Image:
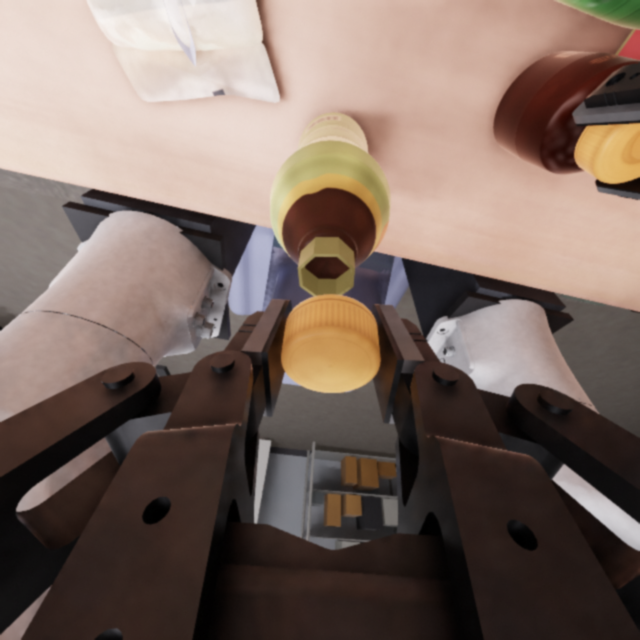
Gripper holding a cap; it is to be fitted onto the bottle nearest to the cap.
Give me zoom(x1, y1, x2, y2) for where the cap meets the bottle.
zoom(190, 220, 420, 450)
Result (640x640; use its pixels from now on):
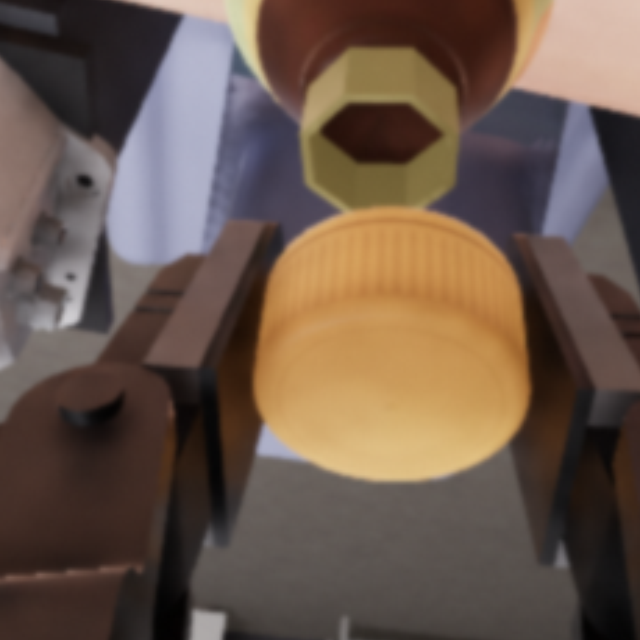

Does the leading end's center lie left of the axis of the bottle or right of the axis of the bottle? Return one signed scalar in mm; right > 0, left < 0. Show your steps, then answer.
Leading end at x=392, y=305, bottle at x=378, y=161
Gap along the axis ≈ 31.2 mm
Pushed straight on, it lands at x=397, y=152
Its miss has a component of 17.9 px right
Scale that way ≈ 6.34 px/mm
Offset = 17.9 / 6.34 = 2.8 mm
=> 2.8

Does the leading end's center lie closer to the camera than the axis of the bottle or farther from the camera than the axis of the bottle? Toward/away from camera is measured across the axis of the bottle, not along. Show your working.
Leading end at x=392, y=305, bottle at x=378, y=161
Gap along the axis ≈ 31.2 mm
Pushed straight on, it lands at x=397, y=152
Its miss has a component of 9.9 px closer to the camera
Scale that way ≈ 5.05 px/mm
Offset = 9.9 / 5.05 = 2.0 mm
=> Closer

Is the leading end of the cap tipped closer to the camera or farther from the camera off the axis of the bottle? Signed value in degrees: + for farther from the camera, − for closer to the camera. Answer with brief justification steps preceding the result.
If it were straight, the cap would be seen about 50° from end-on
It's seen about 43° from end-on
Its back end leans 50 - 43 = 7° closer to the camera, so its leading end points farther from the camera
=> 7

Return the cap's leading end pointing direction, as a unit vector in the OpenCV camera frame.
[0.05, -0.65, 0.76]

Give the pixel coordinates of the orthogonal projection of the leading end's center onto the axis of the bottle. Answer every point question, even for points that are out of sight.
x=369, y=314
